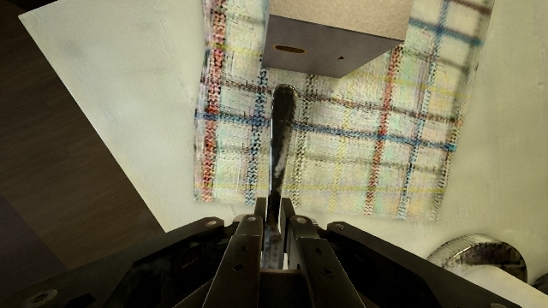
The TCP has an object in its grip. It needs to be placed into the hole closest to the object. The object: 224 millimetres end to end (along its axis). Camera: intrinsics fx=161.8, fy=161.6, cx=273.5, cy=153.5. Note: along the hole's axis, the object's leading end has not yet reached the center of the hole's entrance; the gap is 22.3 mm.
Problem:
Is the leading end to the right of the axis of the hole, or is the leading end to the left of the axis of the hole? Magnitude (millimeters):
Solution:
0.4 mm left

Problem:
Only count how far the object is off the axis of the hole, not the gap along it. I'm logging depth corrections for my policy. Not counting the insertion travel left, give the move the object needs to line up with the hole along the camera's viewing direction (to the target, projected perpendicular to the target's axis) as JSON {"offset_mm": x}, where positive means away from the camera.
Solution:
{"offset_mm": -2.6}

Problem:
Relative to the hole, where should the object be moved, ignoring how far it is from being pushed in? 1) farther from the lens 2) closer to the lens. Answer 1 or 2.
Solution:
2
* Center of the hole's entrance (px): (289, 49)
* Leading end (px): (285, 84)
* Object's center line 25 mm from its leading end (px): (282, 119)
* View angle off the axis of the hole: 65°
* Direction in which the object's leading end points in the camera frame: [0.10, -0.99, -0.12]
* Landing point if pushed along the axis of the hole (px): (289, 51)
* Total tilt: 1°
